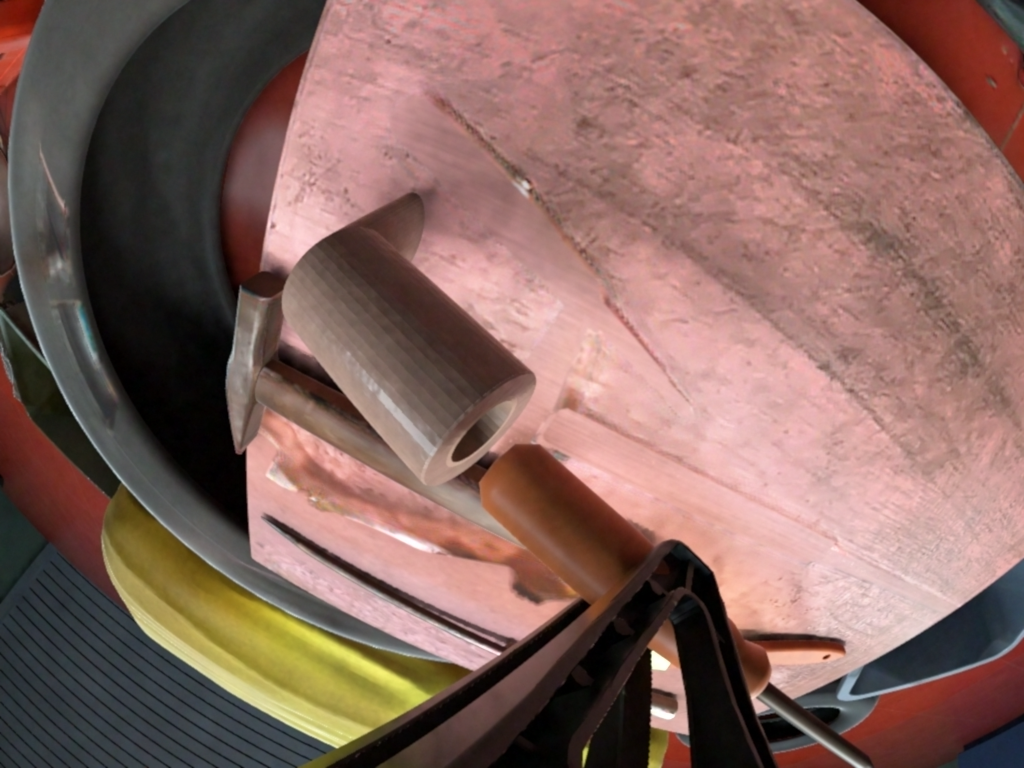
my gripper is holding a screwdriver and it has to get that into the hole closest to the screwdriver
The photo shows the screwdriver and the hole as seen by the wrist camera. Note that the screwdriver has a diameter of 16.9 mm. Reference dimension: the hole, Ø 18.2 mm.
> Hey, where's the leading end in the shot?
(494,461)
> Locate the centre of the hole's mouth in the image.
(482,432)
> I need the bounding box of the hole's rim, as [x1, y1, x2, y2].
[451, 400, 512, 462]
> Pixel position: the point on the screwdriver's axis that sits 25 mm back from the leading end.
(591,547)
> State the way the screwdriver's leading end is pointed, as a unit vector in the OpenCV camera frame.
[-0.74, -0.67, 0.06]
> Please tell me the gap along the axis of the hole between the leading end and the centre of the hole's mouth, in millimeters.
9.0
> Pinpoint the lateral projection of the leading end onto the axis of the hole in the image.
(511,461)
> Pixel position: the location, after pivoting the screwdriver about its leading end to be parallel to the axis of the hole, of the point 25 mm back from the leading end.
(591,555)
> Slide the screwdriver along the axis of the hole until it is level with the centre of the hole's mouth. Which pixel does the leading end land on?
(462,428)
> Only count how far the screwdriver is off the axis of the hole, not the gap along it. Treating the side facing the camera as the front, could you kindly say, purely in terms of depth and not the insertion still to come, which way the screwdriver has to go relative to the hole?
Toward the back
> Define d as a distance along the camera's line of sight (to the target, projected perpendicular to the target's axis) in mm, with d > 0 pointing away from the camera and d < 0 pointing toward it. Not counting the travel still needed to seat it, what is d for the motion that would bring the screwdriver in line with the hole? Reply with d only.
12.5
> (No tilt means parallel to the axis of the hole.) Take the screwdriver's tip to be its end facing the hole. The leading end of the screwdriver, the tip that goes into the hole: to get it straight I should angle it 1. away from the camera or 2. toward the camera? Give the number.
1
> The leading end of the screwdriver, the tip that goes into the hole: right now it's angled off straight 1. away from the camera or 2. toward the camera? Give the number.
2
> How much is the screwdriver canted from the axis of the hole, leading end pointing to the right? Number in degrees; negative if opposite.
-2
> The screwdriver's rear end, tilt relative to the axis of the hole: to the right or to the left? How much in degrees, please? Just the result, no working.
2° right
